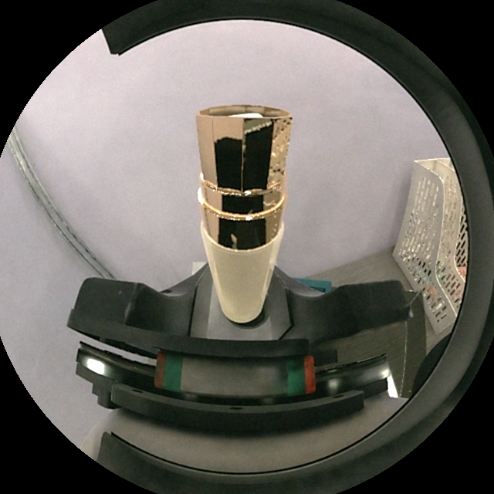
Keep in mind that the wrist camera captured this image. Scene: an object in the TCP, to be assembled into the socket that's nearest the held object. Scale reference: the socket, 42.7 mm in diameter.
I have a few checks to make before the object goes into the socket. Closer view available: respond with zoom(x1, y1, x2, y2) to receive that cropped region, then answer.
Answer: zoom(160, 180, 350, 370)
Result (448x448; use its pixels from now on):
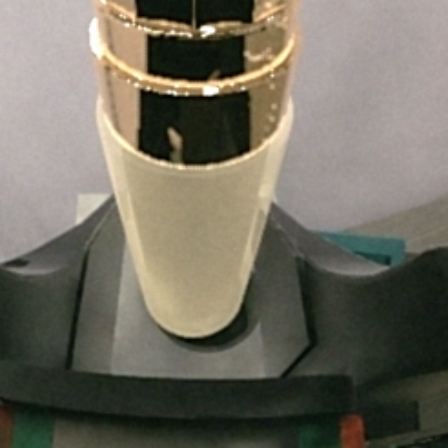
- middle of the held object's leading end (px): [193, 291]
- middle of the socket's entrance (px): [207, 298]
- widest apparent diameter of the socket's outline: 100 px
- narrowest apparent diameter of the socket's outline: 93 px
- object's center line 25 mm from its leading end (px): [193, 268]
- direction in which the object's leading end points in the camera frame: [-0.03, 0.62, 0.78]
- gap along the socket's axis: 0 mm
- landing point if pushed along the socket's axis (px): [193, 291]
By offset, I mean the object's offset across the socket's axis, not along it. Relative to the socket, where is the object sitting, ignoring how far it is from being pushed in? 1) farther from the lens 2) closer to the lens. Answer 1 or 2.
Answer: 1
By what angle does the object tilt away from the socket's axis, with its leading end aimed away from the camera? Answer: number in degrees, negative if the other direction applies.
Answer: -1
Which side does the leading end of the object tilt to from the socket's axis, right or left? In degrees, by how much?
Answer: 0°
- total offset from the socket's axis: 7 mm
